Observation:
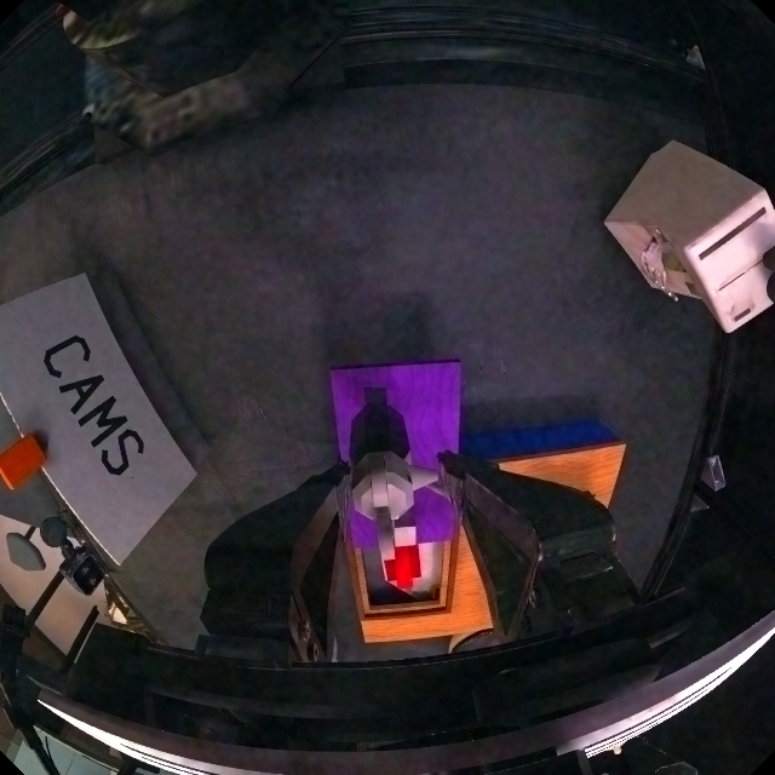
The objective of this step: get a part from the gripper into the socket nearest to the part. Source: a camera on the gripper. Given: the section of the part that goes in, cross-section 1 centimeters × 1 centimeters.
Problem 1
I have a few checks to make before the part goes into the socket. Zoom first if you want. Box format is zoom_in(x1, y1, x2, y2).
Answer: zoom_in(310, 360, 440, 490)
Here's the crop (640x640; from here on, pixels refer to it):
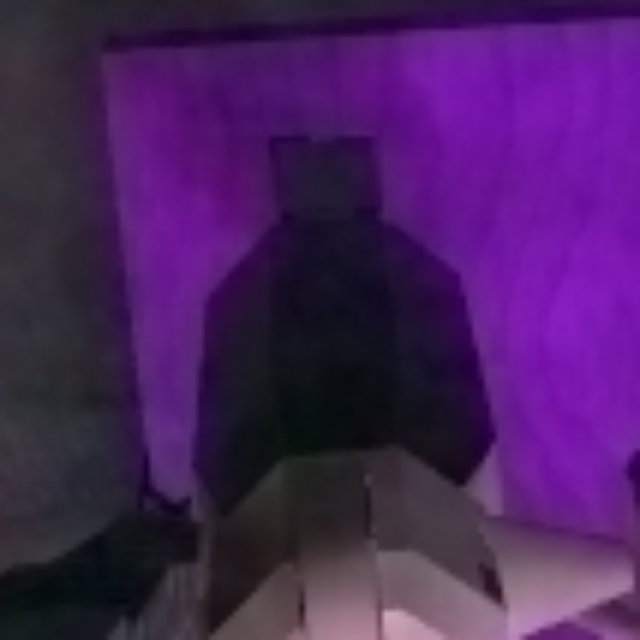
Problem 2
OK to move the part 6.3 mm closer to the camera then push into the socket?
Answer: Not yet. Twist the part 2 degrees clockwise, as seen from its rear end. Then make that move, and push it straight in.
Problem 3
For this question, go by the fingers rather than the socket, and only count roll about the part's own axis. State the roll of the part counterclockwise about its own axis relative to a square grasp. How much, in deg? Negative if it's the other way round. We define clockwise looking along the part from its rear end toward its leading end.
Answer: +1
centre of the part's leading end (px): (331, 240)
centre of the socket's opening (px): (329, 185)
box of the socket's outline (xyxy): [274, 135, 382, 234]
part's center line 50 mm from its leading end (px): (346, 457)
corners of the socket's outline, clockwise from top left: (274, 141), (377, 135), (382, 228), (281, 234)
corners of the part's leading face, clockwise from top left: (292, 212), (363, 205), (369, 269), (300, 276)
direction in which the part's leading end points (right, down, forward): [-0.05, -0.34, 0.94]
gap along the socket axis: 1.7 mm
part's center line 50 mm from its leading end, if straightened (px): (348, 464)
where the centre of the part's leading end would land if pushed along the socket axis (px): (331, 235)
